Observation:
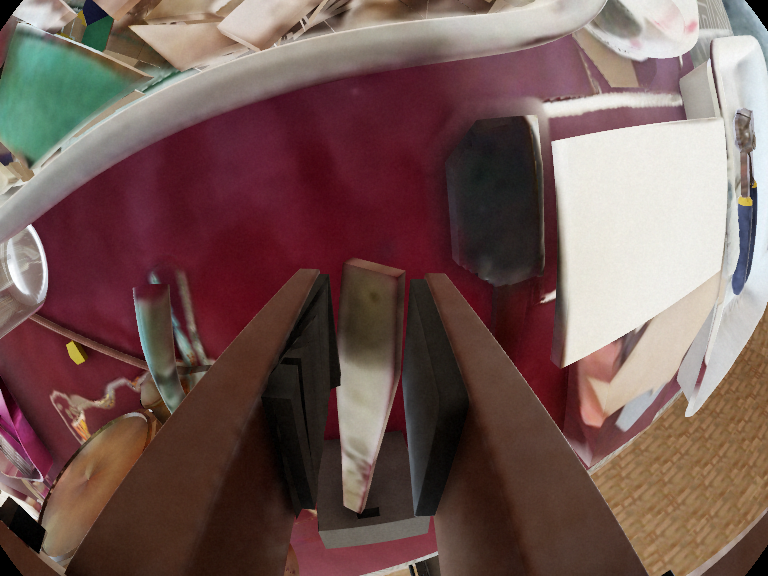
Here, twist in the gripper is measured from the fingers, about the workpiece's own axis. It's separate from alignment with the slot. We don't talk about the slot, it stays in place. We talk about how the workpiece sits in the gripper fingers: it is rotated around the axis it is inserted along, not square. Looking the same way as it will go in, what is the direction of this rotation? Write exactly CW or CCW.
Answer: CW
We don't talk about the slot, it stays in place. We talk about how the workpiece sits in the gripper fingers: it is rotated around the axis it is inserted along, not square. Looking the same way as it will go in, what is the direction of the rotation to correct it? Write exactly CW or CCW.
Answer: CCW
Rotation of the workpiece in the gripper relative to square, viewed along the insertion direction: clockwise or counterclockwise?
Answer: Clockwise
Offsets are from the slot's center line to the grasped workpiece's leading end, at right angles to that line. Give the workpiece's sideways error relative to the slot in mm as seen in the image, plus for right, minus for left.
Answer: -5.8 mm
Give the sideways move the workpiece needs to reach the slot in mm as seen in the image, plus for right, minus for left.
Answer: +5.8 mm
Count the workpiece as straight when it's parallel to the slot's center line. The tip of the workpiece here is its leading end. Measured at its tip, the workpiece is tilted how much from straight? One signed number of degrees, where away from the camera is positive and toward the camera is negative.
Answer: +9.0°
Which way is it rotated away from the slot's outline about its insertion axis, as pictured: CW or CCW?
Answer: CW
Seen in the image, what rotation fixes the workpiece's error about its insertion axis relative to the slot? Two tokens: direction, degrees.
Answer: anticlockwise 37.7
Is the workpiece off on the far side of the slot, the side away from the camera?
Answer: Yes
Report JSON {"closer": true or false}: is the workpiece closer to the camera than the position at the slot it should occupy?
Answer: {"closer": false}
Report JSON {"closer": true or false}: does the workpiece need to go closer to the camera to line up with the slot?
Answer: {"closer": true}
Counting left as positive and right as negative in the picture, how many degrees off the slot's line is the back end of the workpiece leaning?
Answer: -5.8°
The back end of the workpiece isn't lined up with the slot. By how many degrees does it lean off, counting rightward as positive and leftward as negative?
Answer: +5.8°
